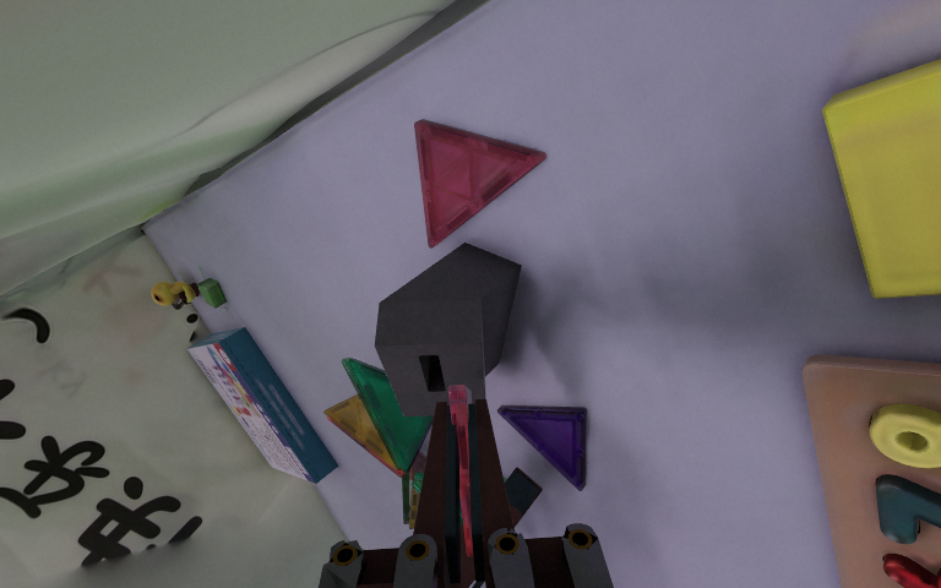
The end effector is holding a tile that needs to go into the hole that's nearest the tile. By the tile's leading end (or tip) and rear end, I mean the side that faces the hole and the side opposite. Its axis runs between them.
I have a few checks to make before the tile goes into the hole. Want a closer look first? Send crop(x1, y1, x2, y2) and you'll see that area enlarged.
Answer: crop(310, 260, 560, 510)
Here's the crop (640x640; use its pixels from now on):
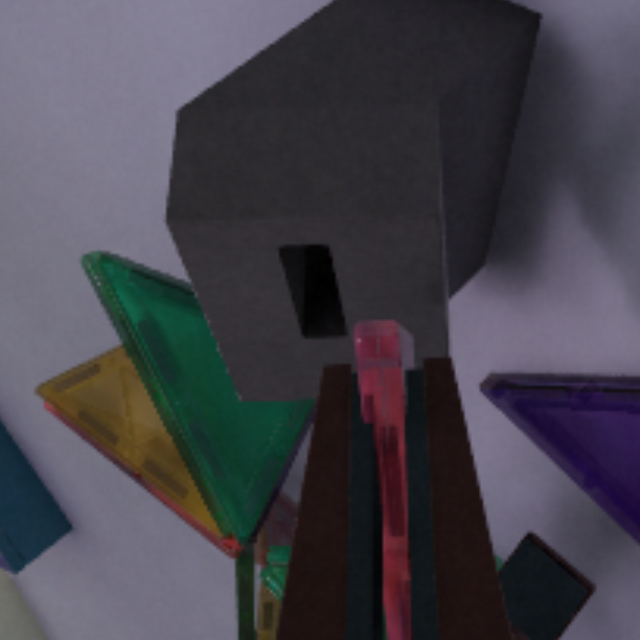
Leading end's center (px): (396, 336)
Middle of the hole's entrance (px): (315, 294)
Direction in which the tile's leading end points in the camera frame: [-0.02, -0.54, 0.84]
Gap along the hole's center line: 10 mm
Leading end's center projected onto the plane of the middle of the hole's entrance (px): (396, 288)
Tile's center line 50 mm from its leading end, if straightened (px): (397, 619)
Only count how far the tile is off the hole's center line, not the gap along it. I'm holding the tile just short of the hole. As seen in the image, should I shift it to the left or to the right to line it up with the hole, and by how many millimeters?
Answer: To the left, 16 mm
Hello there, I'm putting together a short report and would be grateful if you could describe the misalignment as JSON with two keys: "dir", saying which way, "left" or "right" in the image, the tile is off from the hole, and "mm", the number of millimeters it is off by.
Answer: {"dir": "right", "mm": 16}
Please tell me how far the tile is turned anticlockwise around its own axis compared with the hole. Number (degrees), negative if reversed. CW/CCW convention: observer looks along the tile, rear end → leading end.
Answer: 0
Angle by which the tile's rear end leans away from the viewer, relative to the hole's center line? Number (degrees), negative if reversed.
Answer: -23
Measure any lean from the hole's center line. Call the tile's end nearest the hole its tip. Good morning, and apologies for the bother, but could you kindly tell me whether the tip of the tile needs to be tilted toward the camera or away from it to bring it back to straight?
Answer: Toward
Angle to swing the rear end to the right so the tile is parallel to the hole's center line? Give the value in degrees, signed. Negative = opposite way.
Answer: 0
